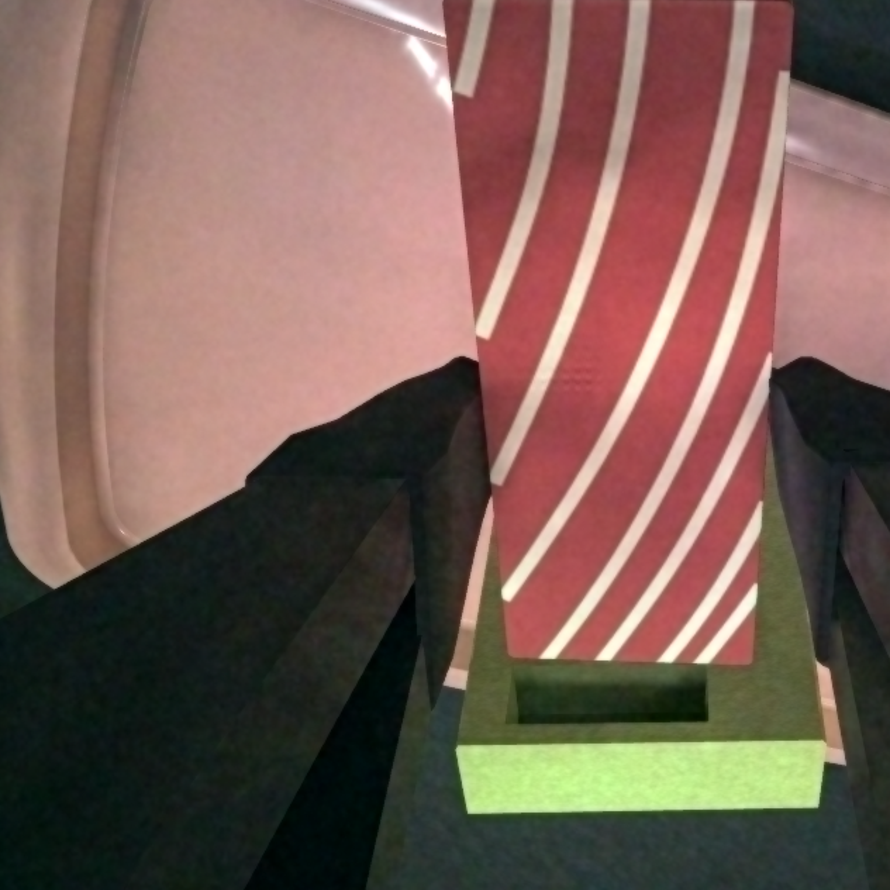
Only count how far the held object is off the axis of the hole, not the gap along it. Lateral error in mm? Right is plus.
3.4 mm
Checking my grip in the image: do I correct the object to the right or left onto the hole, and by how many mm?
Left, 3.4 mm
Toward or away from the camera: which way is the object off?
Toward the camera
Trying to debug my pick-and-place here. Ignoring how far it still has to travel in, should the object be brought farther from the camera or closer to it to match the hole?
Farther
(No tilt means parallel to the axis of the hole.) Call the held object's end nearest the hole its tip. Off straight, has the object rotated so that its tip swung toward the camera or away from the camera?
Toward the camera
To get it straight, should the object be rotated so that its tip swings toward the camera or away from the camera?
Away from the camera
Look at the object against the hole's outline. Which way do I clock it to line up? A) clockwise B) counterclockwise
B
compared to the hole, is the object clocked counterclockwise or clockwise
clockwise
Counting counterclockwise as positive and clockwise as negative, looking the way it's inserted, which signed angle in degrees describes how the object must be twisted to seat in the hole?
2°
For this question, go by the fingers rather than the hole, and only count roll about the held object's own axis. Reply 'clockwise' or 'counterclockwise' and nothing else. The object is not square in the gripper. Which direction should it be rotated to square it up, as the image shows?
counterclockwise
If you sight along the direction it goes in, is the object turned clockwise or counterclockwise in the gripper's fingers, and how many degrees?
Clockwise, 2 degrees
